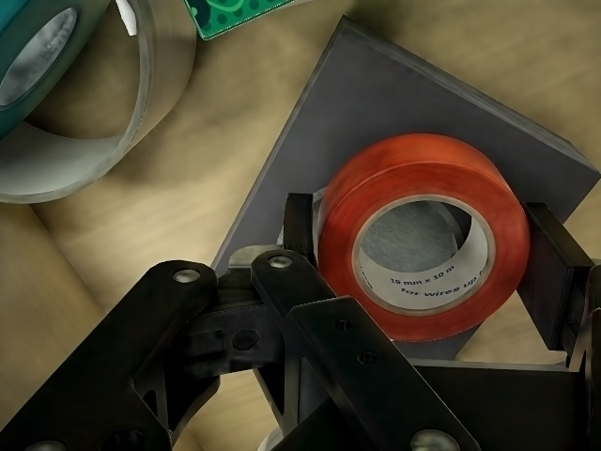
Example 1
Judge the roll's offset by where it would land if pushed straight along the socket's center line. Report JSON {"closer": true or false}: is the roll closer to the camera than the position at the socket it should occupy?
{"closer": true}
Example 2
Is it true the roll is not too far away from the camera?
Yes
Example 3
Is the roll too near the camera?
Yes
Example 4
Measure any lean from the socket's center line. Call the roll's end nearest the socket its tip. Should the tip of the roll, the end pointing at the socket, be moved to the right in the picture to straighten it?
Yes
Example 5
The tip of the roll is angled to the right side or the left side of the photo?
It is angled to the left side.
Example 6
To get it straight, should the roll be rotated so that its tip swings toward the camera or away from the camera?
Away from the camera
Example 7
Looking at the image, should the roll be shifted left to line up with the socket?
Yes
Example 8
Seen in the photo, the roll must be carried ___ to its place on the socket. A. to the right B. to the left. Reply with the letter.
B
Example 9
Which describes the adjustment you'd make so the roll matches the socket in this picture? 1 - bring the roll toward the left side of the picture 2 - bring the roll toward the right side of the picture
1
